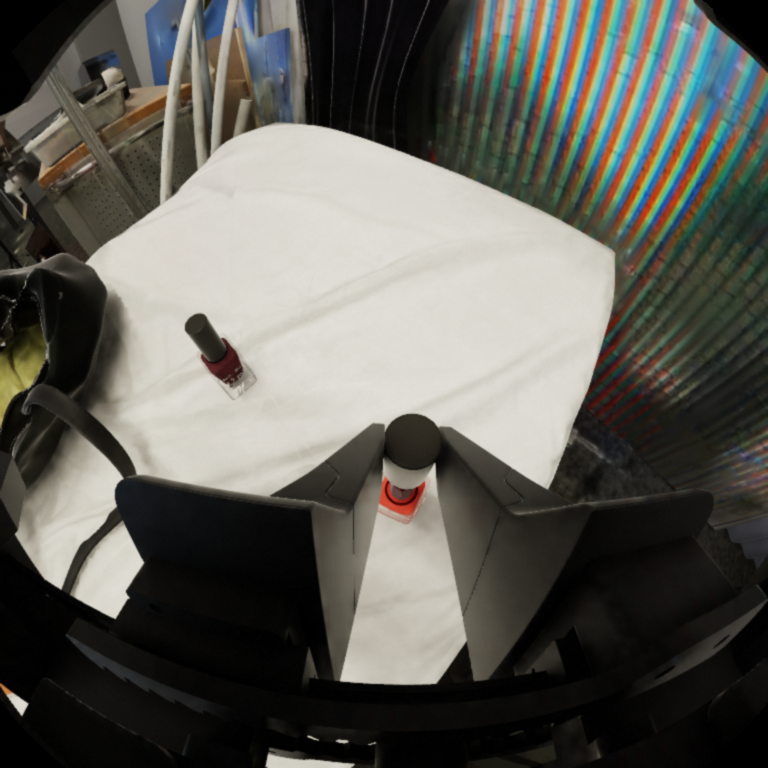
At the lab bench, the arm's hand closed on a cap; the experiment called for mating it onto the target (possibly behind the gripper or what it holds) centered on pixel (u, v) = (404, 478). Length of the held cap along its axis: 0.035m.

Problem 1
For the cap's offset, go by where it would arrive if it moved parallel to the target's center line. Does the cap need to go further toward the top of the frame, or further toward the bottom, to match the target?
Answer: Further toward the top

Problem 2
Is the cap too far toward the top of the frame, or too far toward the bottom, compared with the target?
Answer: Too far toward the bottom

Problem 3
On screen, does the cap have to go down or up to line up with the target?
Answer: Up

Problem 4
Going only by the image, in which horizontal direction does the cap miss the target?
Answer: Leftward

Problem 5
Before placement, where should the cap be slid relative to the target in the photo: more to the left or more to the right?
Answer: It should be slid more to the right.
